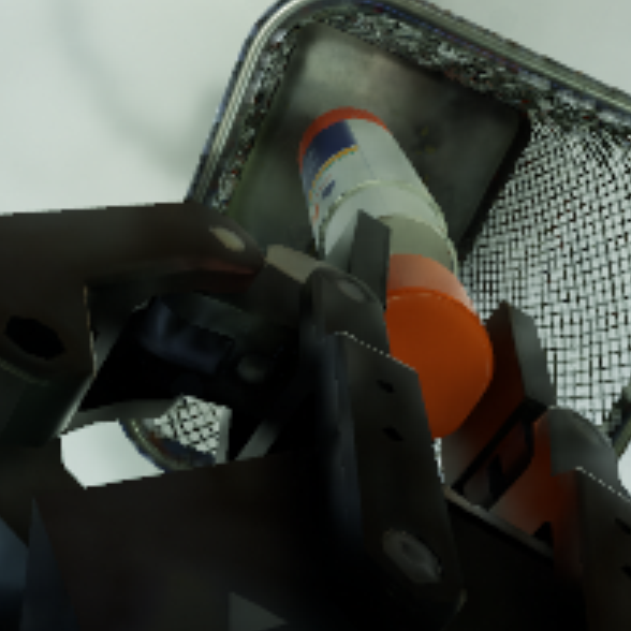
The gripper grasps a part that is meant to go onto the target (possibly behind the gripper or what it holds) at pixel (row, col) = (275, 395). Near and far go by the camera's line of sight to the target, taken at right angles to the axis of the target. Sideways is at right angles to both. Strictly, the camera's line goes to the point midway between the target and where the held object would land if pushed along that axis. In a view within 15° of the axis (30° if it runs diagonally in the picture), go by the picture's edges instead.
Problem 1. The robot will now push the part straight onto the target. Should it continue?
Not yet. Tilt the part's tail end 7 deg further from the camera, pivoting on its leading end. Shift the part 2.8 mm to the right and 6.8 mm nearer to the camera. Then slide it straight on.
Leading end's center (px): [398, 325]
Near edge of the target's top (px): [373, 218]
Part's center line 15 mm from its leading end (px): [405, 350]
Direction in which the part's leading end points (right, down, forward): [0.01, -0.31, 0.95]
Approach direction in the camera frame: [-0.06, -0.41, 0.91]
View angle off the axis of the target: 22 deg
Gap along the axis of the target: 6.9 mm
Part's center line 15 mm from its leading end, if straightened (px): [411, 358]
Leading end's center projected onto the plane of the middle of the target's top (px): [393, 311]
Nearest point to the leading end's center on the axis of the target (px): [400, 287]
